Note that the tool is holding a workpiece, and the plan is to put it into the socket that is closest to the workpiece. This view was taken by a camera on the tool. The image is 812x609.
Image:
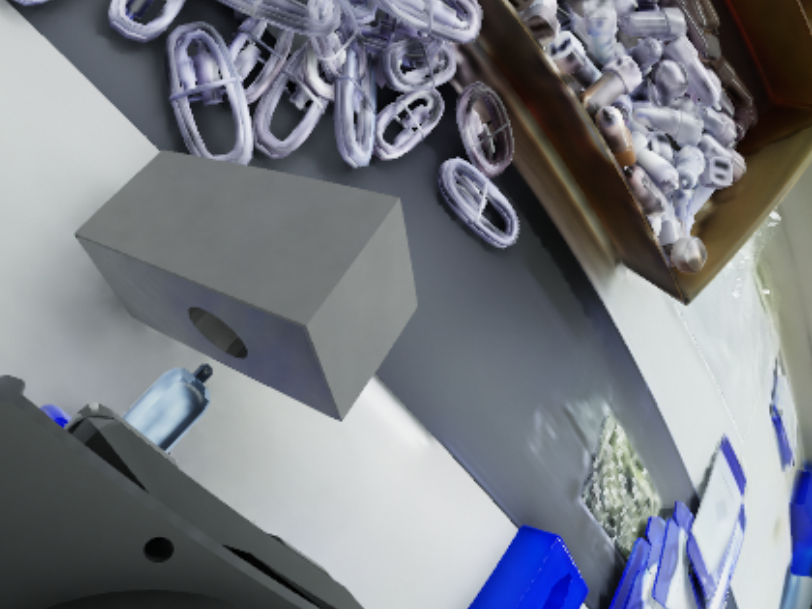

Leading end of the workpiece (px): (210, 366)
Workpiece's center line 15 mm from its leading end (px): (177, 400)
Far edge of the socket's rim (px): (210, 342)
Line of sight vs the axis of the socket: 72°
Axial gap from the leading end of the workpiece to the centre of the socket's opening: 9 mm
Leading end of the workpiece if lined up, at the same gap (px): (199, 354)
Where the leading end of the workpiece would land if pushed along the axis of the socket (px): (227, 344)
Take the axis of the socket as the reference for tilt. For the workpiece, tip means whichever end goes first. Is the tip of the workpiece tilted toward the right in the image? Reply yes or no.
yes
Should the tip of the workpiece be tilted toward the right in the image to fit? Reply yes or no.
no
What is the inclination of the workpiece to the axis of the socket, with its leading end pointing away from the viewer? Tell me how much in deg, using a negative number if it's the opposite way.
-13
